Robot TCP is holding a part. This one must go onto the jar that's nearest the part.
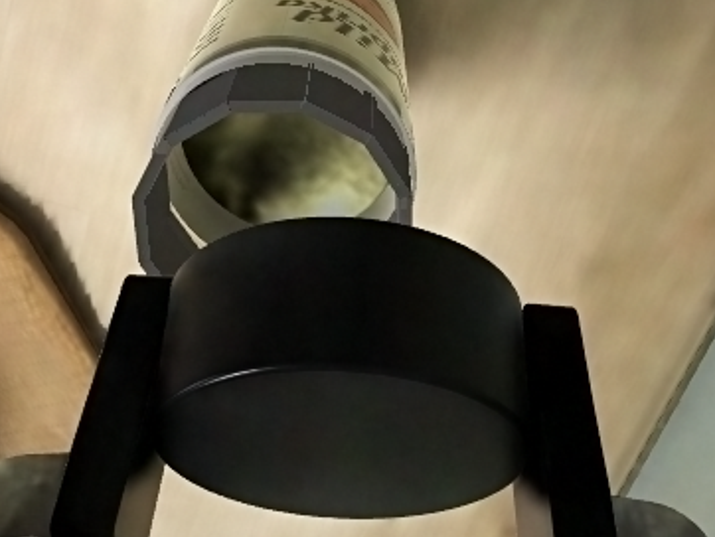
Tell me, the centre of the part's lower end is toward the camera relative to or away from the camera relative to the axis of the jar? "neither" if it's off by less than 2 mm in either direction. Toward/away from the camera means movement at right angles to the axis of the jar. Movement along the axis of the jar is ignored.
away

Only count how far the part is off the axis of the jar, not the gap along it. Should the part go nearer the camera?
Yes

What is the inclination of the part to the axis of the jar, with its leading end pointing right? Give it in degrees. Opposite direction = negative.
-2

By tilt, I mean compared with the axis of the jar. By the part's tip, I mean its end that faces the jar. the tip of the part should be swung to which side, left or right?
right

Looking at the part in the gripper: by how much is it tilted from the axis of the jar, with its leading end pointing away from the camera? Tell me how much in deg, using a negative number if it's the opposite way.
-27

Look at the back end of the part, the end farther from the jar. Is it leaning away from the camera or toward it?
Away

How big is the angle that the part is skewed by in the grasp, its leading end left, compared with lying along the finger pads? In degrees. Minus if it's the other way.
2
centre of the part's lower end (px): (345, 315)
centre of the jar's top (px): (272, 230)
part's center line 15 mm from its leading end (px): (341, 418)
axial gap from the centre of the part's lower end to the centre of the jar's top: 1.51 cm
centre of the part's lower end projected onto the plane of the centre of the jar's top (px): (347, 260)
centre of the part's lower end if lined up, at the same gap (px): (262, 282)
